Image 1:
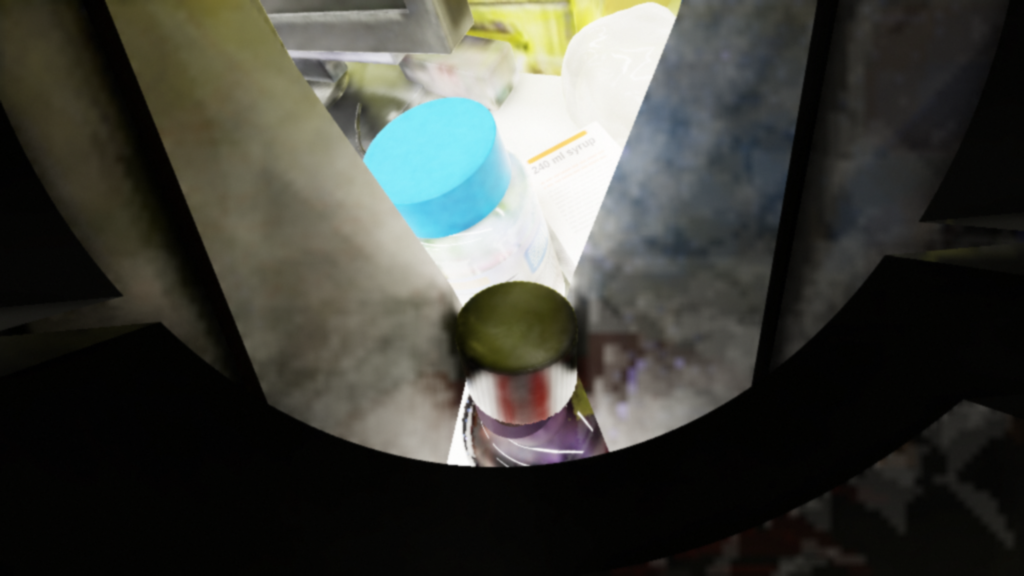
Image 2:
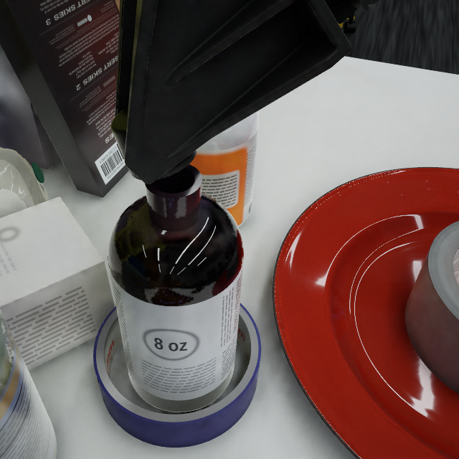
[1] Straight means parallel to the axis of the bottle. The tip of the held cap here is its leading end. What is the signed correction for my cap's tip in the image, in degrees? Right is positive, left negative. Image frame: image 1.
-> 10.6°

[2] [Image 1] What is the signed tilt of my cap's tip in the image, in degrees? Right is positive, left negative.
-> -10.6°

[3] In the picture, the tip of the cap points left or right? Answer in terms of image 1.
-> left

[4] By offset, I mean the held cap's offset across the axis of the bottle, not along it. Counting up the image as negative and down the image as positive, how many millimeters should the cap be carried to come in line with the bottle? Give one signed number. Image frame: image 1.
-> +2.9 mm

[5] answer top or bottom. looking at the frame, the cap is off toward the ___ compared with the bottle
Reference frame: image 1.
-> top

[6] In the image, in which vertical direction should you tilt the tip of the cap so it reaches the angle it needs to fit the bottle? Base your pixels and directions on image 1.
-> Up

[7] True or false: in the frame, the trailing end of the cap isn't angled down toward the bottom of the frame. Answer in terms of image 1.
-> True

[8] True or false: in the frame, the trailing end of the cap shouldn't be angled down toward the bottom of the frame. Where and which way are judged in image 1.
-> False

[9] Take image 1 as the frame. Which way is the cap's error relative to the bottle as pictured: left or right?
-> Right

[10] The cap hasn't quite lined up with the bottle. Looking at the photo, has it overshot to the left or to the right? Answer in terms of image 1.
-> It has overshot to the right.
